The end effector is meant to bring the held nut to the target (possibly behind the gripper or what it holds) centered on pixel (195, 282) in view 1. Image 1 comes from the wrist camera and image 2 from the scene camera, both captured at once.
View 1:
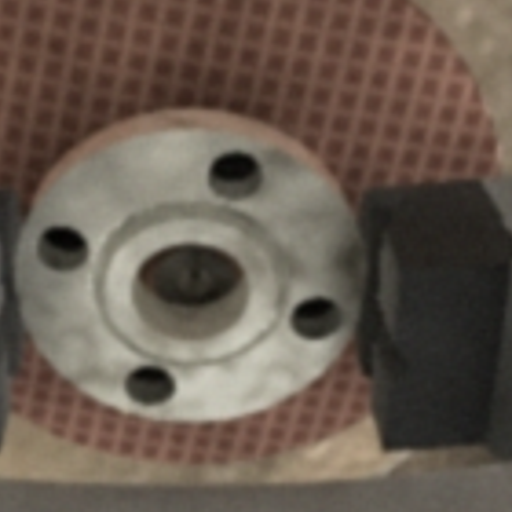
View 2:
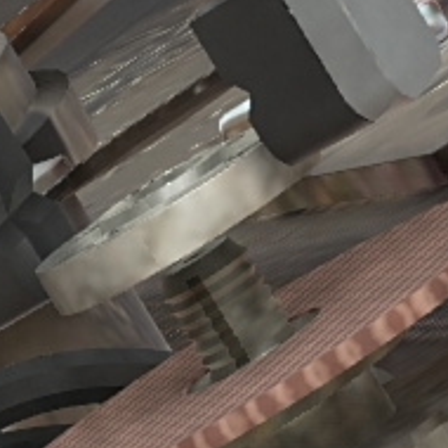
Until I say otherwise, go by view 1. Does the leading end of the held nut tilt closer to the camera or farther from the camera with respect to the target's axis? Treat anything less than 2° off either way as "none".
none
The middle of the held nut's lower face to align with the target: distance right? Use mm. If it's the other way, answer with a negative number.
0
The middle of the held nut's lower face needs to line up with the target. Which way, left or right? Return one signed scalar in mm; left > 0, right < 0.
0
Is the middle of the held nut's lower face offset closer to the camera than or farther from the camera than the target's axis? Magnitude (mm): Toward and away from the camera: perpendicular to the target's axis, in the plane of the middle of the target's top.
Closer, 3 mm
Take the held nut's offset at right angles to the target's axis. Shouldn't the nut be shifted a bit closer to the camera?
No
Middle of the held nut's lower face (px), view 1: (190, 260)
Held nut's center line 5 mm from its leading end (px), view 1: (190, 287)
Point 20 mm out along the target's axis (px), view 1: (196, 408)
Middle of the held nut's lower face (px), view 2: (191, 235)
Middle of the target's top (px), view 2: (193, 256)
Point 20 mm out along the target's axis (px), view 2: (86, 82)
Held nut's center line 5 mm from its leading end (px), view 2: (164, 191)
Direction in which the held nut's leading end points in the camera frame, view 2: [0.53, 0.85, 0.08]
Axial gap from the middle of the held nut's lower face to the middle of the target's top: 2 mm
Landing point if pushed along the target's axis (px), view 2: (199, 248)
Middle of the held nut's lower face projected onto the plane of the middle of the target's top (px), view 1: (190, 252)
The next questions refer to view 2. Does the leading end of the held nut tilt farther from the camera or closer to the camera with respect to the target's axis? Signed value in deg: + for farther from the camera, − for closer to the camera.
0
